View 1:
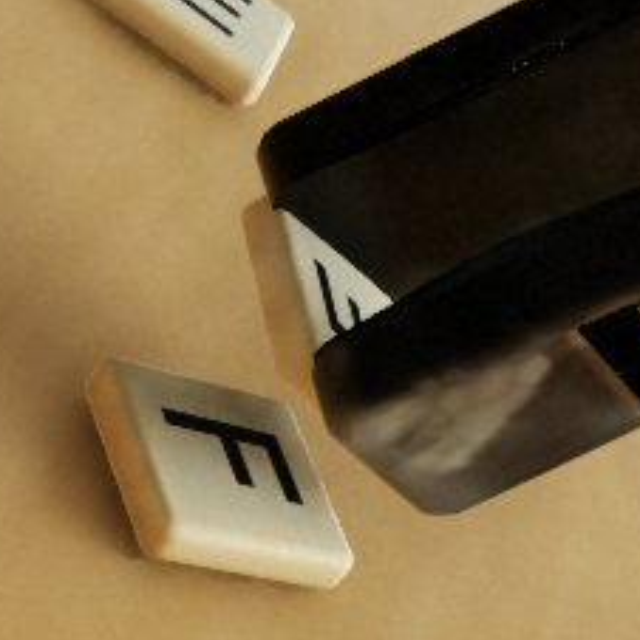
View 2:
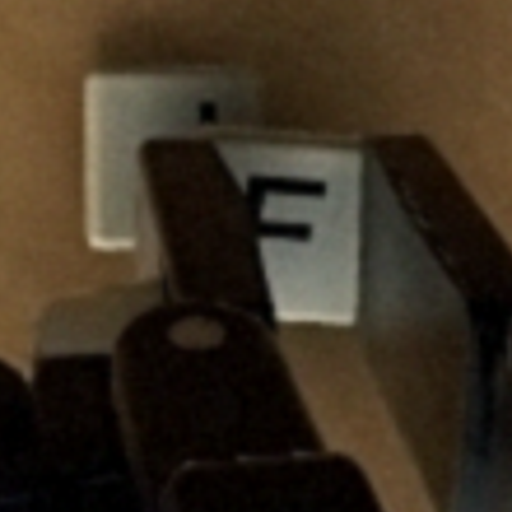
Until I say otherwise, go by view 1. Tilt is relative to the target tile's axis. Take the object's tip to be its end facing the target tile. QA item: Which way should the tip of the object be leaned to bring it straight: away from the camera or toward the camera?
The tip should be leaned 9° away from the camera.
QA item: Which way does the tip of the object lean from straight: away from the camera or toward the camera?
The tip leans 9° toward the camera.
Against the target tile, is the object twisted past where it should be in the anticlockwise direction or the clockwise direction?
clockwise
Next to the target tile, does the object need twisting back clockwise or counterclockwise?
counterclockwise
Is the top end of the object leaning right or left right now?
Right
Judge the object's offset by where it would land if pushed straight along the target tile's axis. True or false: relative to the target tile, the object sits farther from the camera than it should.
True
